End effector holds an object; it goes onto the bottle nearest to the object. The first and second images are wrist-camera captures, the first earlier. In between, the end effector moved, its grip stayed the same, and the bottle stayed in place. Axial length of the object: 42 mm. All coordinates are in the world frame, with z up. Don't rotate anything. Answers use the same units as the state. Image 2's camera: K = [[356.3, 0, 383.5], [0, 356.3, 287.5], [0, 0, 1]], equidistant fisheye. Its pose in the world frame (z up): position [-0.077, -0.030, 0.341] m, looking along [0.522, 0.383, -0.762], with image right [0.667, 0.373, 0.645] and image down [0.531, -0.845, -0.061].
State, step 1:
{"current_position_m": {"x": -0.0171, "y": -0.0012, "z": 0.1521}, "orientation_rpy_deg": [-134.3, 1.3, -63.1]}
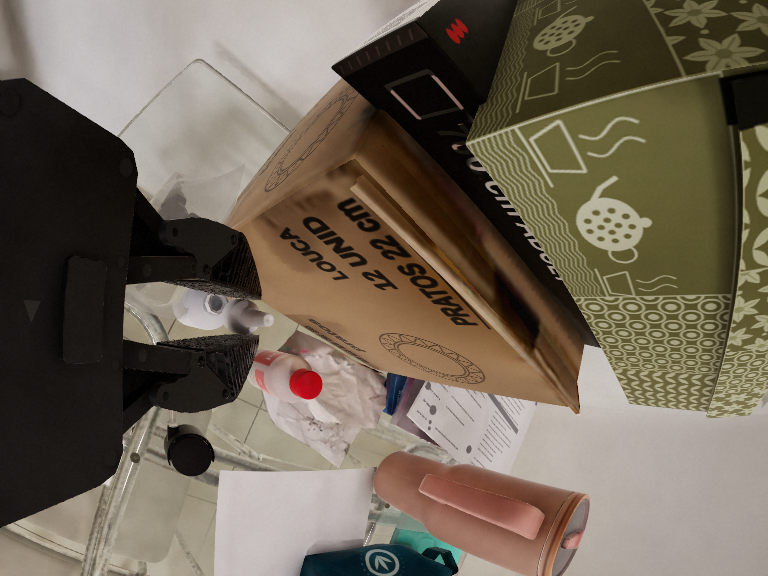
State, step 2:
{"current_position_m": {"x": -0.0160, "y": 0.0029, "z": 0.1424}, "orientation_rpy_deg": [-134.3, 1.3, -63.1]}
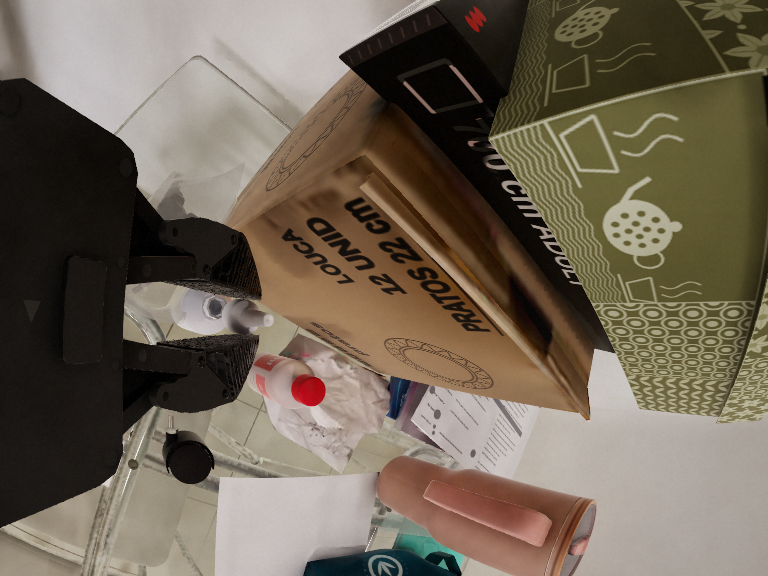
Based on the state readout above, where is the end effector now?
{"x": -0.0160, "y": 0.0029, "z": 0.1424}

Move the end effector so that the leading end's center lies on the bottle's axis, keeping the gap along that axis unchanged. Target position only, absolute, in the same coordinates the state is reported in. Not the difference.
{"x": -0.0234, "y": 0.0046, "z": 0.1424}

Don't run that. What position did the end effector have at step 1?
{"x": -0.0171, "y": -0.0012, "z": 0.1521}
